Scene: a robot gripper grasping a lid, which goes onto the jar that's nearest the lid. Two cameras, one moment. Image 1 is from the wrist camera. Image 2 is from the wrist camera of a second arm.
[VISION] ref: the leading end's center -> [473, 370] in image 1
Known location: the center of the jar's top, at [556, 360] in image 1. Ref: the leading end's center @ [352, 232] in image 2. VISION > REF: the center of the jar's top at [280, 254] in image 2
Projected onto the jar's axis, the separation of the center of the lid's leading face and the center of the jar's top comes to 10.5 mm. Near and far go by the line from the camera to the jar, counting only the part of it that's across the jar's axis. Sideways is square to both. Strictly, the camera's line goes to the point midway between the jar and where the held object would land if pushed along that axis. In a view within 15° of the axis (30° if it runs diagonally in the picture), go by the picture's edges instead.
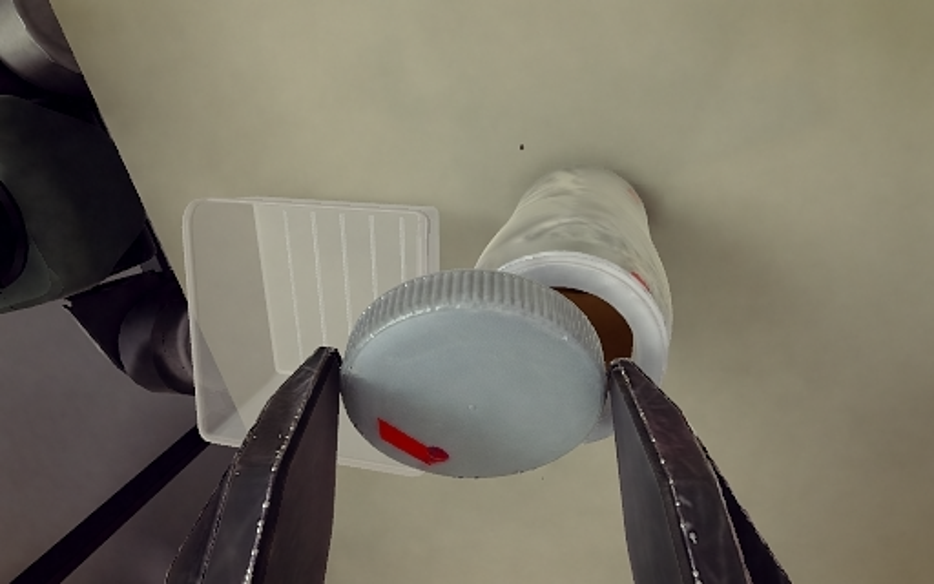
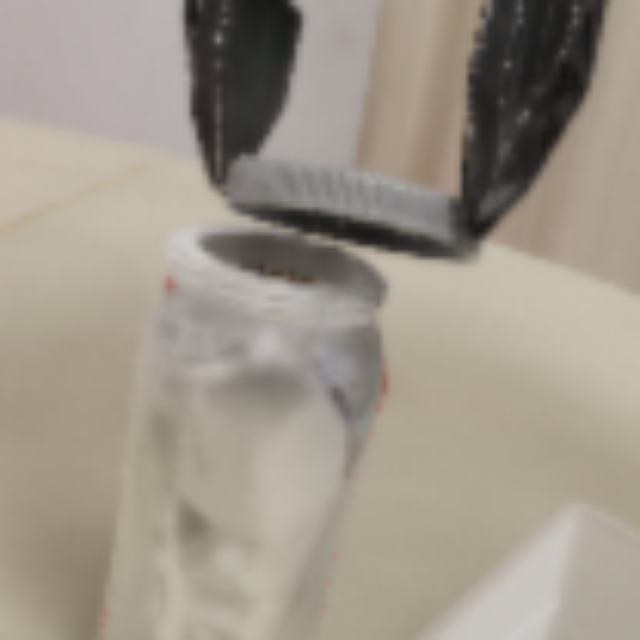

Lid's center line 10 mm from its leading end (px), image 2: [359, 184]
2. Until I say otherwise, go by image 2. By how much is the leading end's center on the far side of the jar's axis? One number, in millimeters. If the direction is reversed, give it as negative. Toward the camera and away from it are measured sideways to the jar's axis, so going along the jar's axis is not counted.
-8.8
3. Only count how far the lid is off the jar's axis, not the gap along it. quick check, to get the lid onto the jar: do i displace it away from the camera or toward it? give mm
away from the camera, 8.8 mm
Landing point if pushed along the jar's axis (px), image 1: [484, 346]
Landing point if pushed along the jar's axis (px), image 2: [342, 280]
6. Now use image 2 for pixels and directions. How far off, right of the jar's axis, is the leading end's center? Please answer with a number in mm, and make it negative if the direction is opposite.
13.2
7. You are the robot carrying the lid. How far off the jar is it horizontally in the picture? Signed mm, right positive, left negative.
+13.2 mm
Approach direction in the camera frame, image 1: [0.23, -0.35, 0.91]
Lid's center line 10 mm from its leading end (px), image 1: [472, 409]
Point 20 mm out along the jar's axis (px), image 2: [295, 163]
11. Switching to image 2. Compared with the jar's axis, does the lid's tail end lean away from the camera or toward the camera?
Away
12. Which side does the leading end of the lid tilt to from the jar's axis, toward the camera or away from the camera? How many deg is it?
Toward, 20 deg
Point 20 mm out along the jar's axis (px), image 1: [547, 413]
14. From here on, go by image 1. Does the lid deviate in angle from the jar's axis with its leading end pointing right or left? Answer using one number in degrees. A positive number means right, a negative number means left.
-14
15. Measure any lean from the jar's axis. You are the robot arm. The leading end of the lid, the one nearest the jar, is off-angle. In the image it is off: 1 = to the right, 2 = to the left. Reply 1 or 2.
2
